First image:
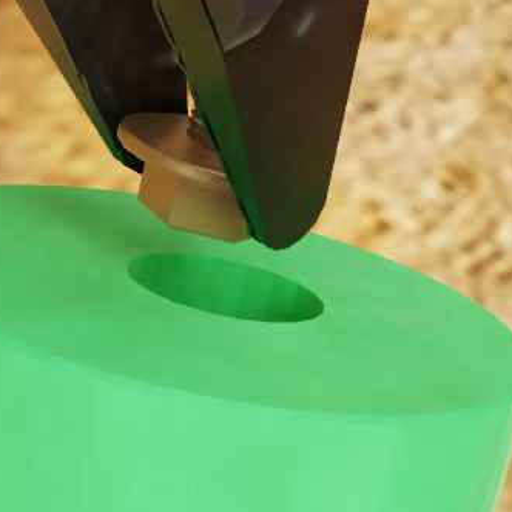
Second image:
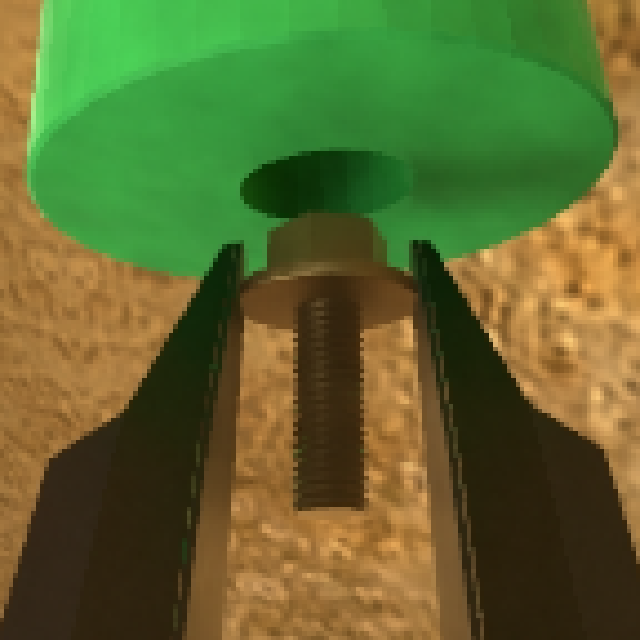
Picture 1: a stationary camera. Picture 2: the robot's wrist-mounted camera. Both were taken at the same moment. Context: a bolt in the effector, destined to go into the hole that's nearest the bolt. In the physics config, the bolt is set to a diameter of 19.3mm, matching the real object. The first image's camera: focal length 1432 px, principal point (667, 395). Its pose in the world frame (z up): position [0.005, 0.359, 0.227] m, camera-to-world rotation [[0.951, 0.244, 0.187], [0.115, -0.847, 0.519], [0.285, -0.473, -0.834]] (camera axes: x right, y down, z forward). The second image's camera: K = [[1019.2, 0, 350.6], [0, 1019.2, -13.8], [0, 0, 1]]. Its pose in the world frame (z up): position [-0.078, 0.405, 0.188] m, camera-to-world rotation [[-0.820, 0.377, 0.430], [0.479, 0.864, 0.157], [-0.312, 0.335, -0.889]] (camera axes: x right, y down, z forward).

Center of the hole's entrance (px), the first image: (227, 286)
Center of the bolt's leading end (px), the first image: (203, 220)
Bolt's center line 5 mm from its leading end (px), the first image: (214, 174)
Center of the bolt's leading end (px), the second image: (327, 232)
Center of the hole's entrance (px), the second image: (328, 187)
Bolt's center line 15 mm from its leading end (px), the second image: (329, 375)
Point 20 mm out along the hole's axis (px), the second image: (341, 361)
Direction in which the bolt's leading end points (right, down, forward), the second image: [-0.02, -0.81, 0.58]
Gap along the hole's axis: 7.8 mm
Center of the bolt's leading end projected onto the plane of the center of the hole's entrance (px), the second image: (322, 166)
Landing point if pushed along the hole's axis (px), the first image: (188, 291)

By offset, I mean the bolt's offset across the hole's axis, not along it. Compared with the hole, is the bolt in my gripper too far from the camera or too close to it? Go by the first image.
It's too close to the camera.

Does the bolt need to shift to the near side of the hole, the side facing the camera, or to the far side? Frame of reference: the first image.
far

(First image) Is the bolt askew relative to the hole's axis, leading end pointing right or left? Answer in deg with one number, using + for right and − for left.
-2

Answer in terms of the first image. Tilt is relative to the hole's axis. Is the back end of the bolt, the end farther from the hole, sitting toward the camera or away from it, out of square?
Toward the camera

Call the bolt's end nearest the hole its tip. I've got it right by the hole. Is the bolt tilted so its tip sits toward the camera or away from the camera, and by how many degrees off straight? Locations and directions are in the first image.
Tip away from the camera, 3°

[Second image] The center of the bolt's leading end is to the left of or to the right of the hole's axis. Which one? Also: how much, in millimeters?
0.4 mm left
